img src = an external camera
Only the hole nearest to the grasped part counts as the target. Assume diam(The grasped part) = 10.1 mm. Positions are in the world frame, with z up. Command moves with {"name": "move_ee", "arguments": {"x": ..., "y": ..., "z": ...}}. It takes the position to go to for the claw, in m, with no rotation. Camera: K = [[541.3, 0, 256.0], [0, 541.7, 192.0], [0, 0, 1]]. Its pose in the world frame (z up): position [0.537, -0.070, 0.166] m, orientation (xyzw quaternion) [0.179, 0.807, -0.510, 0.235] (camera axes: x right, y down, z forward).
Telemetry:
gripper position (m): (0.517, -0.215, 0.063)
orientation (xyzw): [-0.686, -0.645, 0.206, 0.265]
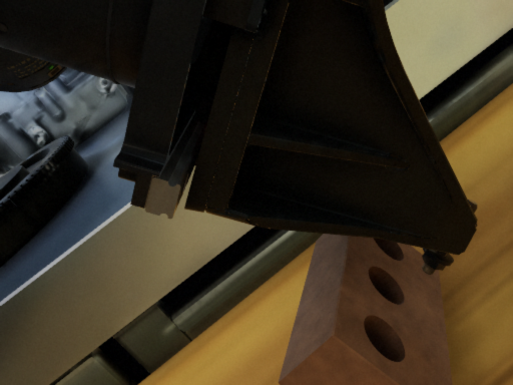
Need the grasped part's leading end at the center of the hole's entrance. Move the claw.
{"name": "move_ee", "arguments": {"x": 0.531, "y": -0.221, "z": 0.062}}
